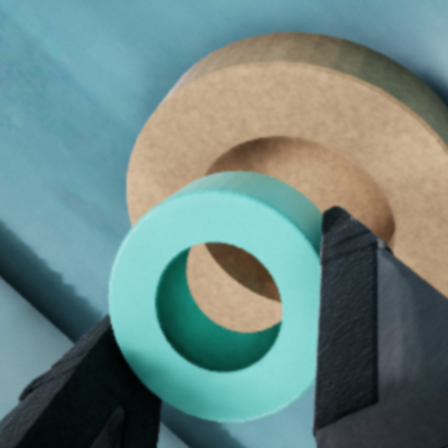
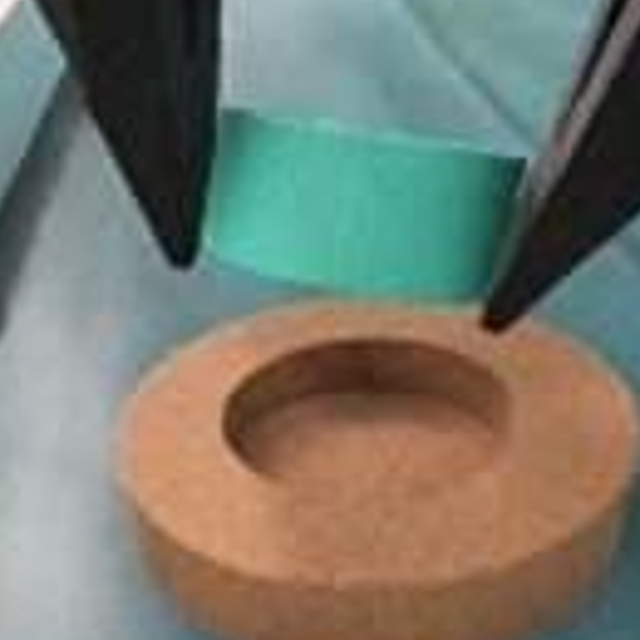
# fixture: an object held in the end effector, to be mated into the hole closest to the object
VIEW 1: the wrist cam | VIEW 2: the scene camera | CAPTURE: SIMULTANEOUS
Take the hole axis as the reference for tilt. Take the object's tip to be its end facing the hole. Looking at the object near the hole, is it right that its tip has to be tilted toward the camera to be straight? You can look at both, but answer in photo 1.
Yes
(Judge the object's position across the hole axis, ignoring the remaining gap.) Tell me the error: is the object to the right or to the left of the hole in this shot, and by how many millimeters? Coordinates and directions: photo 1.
To the left, 6.4 millimeters
